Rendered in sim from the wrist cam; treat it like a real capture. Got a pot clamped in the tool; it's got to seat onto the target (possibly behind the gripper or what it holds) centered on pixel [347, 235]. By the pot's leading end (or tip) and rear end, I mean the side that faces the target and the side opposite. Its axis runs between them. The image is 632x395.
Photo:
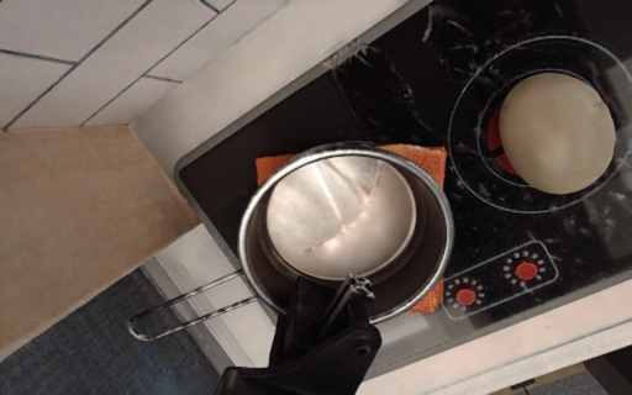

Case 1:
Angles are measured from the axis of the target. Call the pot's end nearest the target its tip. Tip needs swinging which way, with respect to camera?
Away from the camera.
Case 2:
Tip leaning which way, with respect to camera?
Toward the camera.
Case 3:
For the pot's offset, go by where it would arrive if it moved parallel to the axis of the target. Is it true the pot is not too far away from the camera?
Yes
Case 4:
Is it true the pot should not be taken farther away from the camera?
No
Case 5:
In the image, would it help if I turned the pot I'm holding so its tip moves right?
Yes
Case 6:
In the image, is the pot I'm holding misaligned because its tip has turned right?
No
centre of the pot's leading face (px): [340, 220]
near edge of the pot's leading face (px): [353, 144]
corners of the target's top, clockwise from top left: [252, 151], [445, 142], [438, 315], [269, 310]
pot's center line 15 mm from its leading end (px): [343, 235]
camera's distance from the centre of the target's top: 19.4 cm
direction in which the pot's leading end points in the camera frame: [-0.03, -0.42, 0.90]
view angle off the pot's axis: 30 deg
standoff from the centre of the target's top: 17 mm
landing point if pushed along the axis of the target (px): [342, 211]
